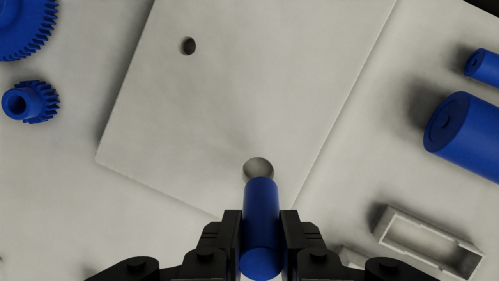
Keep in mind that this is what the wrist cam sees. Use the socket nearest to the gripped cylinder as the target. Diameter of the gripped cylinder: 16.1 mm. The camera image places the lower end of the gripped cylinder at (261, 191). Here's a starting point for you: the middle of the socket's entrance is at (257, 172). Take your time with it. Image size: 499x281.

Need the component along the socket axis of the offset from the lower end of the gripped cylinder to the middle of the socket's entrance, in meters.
0.0194 m
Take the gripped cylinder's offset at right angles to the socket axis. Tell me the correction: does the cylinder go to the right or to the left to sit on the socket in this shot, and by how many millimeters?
To the left, 2.4 millimeters
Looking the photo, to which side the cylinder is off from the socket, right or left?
Right
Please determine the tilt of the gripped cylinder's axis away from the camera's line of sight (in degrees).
32°
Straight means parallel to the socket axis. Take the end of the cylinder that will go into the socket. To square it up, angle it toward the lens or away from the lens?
Away from the lens
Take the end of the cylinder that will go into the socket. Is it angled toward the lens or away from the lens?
Toward the lens
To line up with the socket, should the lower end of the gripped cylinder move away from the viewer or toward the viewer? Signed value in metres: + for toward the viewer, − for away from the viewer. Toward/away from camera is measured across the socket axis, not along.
0.0033
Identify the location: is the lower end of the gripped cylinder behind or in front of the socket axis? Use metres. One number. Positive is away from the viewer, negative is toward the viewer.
0.0033
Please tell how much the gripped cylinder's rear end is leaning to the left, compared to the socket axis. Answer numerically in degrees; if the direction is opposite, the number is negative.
-1
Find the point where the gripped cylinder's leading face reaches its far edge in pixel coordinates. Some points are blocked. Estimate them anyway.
(260, 205)
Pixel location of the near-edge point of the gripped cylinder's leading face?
(262, 176)
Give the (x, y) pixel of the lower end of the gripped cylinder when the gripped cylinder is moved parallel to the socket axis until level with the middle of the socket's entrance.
(261, 179)
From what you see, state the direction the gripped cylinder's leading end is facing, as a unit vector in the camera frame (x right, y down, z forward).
[0.03, -0.41, 0.91]
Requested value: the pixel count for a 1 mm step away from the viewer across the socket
1.9
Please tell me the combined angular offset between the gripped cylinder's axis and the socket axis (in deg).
14°
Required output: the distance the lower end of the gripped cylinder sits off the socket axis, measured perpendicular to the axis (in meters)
0.0041 m
